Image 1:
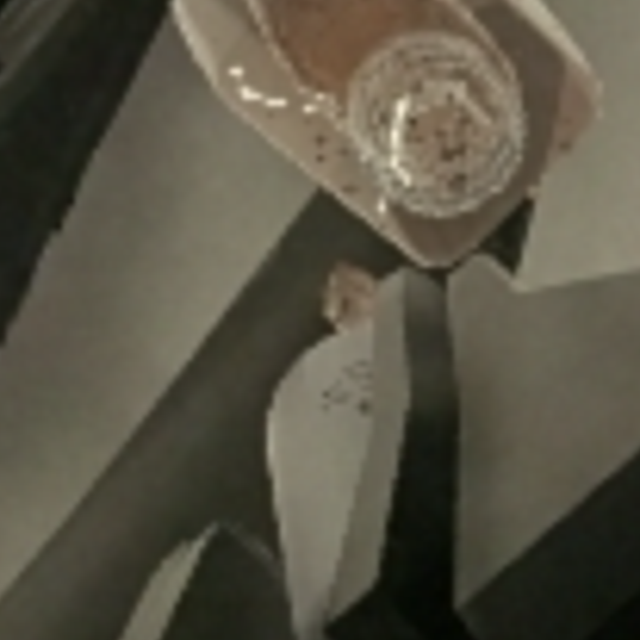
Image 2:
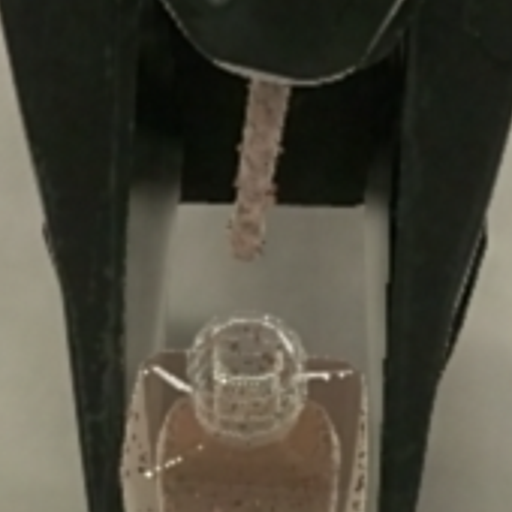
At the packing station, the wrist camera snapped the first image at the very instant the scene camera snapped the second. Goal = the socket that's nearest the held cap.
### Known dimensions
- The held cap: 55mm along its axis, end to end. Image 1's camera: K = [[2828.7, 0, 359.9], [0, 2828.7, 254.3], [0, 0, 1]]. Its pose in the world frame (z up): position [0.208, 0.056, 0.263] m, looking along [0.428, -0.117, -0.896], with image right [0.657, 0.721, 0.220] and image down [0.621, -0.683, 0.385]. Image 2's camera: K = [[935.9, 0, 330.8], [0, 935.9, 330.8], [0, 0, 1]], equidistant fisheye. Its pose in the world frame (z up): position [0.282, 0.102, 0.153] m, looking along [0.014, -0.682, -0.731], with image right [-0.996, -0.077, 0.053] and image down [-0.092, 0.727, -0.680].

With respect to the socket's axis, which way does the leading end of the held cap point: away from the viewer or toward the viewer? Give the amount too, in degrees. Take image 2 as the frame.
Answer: 3° toward
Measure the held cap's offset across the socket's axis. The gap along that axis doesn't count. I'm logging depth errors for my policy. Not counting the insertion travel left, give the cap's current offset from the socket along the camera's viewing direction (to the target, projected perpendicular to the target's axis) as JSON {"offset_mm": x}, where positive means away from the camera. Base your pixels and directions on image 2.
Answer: {"offset_mm": 11.9}
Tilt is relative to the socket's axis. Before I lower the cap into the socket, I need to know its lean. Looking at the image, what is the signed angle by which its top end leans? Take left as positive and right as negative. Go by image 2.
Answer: -8°
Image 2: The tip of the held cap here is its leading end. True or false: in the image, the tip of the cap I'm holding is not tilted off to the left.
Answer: False
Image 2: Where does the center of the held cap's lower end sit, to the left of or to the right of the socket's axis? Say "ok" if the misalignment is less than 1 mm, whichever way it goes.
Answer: ok
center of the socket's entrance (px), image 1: x=448, y=145
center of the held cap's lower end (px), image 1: x=347, y=282
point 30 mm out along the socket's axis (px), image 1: x=571, y=320
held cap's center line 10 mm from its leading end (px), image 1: x=360, y=335
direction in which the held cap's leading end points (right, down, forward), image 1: [-0.09, -0.35, 0.93]
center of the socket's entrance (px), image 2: x=247, y=347
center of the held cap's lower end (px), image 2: x=245, y=256
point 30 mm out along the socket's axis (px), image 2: x=244, y=81
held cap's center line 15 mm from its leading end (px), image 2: x=265, y=137
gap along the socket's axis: 1.0 mm
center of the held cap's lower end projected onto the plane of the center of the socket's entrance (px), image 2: x=245, y=263
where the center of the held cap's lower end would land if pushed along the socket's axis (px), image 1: x=344, y=276
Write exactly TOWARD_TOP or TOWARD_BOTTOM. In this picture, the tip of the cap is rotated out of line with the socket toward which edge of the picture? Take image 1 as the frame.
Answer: TOWARD_BOTTOM
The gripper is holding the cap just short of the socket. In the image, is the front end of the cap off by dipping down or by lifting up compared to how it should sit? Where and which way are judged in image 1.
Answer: down
